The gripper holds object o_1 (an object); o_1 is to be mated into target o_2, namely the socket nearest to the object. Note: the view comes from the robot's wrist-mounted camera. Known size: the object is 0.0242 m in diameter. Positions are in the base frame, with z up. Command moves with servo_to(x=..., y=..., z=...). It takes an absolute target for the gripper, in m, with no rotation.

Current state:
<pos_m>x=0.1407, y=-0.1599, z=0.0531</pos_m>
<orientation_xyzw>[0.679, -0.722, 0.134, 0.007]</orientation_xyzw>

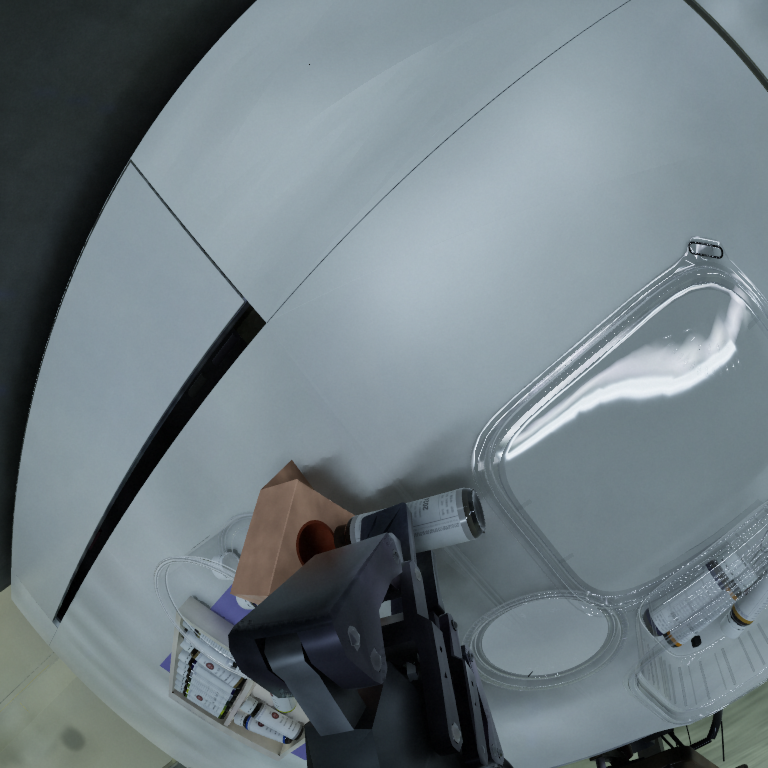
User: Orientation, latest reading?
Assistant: [0.679, -0.722, 0.134, 0.007]
